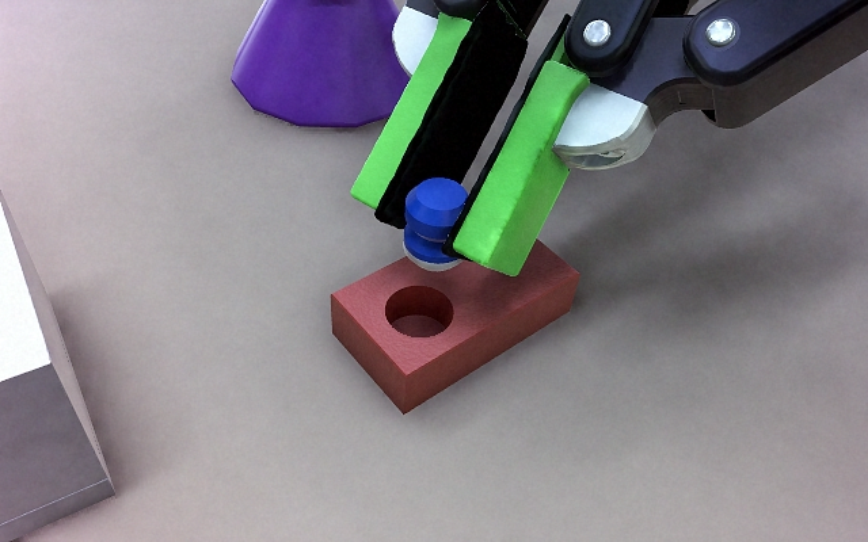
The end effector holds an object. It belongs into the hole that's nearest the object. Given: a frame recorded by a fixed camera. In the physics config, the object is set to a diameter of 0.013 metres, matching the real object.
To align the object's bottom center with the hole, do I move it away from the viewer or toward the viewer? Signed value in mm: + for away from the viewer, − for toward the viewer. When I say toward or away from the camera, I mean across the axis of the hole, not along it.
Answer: -5.9
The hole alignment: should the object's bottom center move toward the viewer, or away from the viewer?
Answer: Toward
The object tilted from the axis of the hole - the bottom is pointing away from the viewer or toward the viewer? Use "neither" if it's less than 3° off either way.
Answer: neither
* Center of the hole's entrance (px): (419, 310)
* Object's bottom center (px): (435, 254)
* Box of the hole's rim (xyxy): [384, 285, 453, 337]
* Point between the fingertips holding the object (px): (440, 234)
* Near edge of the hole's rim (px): (416, 337)
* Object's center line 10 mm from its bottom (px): (438, 217)
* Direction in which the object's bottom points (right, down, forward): [-0.07, 0.70, 0.71]
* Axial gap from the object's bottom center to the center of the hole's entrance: 10.7 mm
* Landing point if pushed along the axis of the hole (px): (431, 290)
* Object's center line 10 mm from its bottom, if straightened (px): (438, 217)
